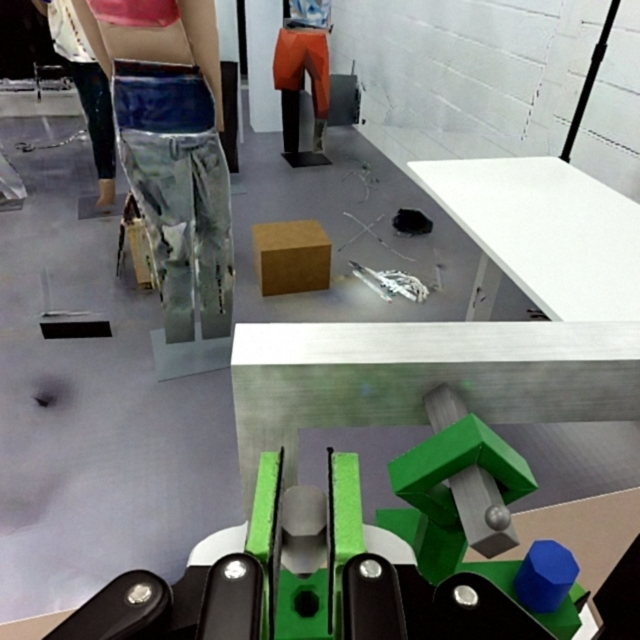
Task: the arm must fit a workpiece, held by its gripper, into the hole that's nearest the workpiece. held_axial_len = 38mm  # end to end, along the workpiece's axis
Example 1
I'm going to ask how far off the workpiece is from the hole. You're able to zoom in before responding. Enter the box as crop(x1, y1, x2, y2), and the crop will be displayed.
crop(210, 490, 360, 640)
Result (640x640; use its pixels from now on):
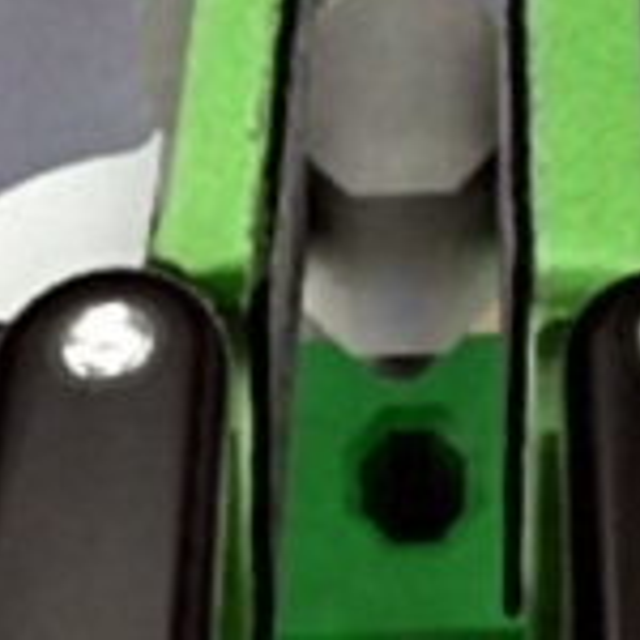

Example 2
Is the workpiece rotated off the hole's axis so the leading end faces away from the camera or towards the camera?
away

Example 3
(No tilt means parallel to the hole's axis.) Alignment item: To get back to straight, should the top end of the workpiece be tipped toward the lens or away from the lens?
The top end should be tipped 2° away from the lens.

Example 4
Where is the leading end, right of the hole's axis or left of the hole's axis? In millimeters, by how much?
left, 1.8 mm

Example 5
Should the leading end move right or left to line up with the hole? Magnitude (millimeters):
right, 1.8 mm

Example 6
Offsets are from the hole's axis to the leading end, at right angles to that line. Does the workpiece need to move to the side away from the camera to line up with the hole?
Yes

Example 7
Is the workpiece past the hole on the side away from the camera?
No

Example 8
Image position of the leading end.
(396, 361)

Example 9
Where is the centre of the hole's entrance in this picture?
(414, 476)

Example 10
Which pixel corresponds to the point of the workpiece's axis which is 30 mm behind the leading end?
(398, 148)

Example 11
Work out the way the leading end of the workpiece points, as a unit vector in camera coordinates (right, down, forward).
[-0.02, 0.79, 0.61]

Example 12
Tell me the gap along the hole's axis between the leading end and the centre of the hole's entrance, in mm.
21.5 mm

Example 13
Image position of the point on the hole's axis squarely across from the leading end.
(420, 341)

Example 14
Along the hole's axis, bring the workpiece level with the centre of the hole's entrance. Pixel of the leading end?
(392, 495)

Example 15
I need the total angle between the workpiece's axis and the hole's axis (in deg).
2°
